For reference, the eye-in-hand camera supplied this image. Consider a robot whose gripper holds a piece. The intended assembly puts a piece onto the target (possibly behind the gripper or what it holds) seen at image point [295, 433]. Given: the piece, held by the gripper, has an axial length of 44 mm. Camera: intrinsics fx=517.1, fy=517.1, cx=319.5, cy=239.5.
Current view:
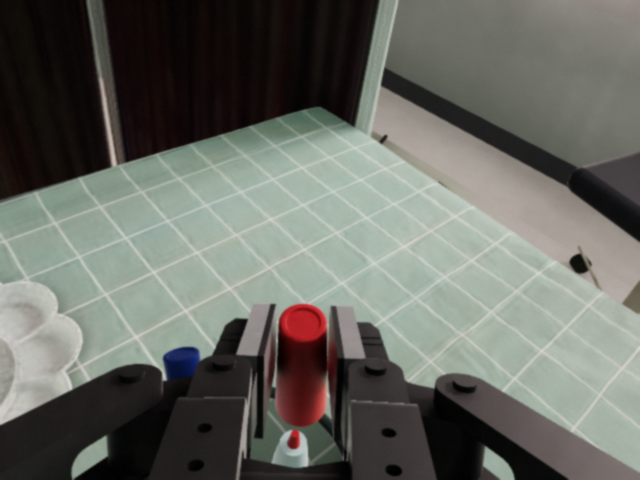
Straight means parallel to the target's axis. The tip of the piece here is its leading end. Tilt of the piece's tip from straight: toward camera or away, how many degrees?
Away, 3°

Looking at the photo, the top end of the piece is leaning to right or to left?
left
